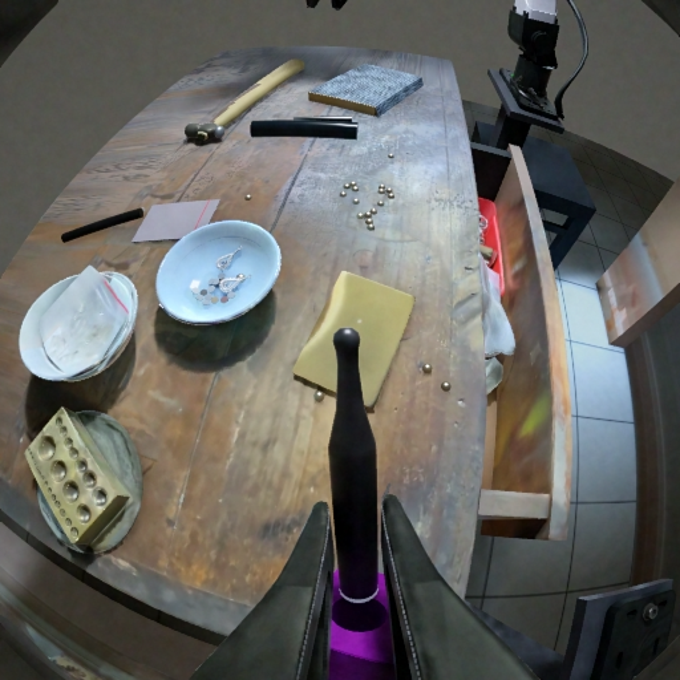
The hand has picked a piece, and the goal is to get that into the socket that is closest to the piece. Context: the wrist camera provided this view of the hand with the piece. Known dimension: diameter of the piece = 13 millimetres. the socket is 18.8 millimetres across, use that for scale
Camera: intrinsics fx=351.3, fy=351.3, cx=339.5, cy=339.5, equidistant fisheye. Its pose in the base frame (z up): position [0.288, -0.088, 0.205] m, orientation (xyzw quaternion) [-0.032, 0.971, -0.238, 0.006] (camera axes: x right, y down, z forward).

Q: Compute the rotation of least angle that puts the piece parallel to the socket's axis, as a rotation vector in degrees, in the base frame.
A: [8, -3, -6]
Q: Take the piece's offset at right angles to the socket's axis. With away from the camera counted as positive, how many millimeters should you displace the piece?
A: -5.9 mm
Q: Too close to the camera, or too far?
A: Too far.
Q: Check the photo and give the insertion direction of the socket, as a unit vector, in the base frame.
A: [0.00, 0.88, -0.47]
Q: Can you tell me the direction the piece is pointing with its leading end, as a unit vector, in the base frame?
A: [-0.11, 0.80, -0.58]
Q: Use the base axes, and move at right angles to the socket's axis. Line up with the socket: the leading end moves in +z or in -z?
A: +z
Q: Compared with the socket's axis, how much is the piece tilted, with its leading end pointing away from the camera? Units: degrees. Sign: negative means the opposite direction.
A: 8
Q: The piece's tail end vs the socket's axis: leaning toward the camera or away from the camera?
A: Toward
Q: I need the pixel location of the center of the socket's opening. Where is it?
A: [358, 612]
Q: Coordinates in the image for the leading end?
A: [359, 592]
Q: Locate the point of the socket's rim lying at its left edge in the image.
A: [330, 609]
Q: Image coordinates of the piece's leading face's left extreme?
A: [341, 591]
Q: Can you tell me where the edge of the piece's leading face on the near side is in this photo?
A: [357, 605]
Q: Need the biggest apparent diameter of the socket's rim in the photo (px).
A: 57
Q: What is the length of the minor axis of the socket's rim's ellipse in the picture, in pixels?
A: 36
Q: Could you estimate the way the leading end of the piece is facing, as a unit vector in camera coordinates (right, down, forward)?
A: [0.06, 0.99, 0.14]
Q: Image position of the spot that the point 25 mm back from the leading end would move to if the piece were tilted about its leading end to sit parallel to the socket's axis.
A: [365, 534]
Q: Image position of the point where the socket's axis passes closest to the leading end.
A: [359, 603]
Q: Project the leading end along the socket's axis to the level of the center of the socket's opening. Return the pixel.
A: [358, 601]
